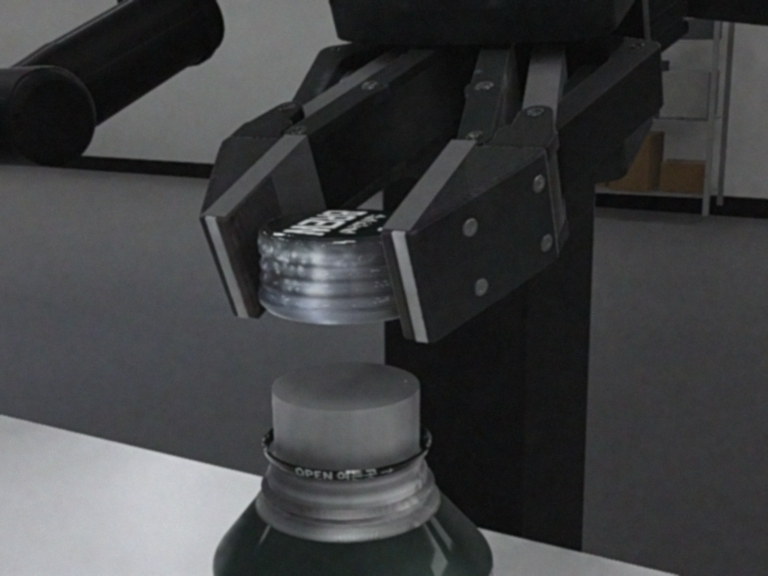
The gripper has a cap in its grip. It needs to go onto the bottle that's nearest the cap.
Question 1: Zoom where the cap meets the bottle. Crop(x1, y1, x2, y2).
crop(150, 130, 500, 480)
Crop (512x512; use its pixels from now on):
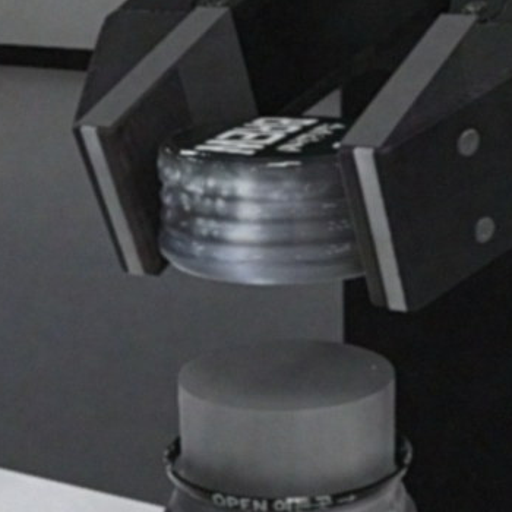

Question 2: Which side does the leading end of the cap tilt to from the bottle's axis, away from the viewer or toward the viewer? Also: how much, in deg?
1° away

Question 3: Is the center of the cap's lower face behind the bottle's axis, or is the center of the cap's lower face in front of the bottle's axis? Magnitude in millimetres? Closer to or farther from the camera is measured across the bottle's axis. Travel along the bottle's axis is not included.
2 mm in front

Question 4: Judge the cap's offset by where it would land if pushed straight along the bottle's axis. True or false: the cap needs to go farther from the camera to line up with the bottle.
True

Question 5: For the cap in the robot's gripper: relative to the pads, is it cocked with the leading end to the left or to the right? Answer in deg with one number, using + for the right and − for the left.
0
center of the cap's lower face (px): (287, 251)
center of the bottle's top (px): (286, 372)
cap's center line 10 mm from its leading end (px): (285, 187)
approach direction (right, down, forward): [0.01, 0.97, 0.24]
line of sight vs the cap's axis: 75°
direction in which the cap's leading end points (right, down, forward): [0.02, 0.97, 0.25]
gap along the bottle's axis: 20 mm
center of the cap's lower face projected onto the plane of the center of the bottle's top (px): (290, 377)
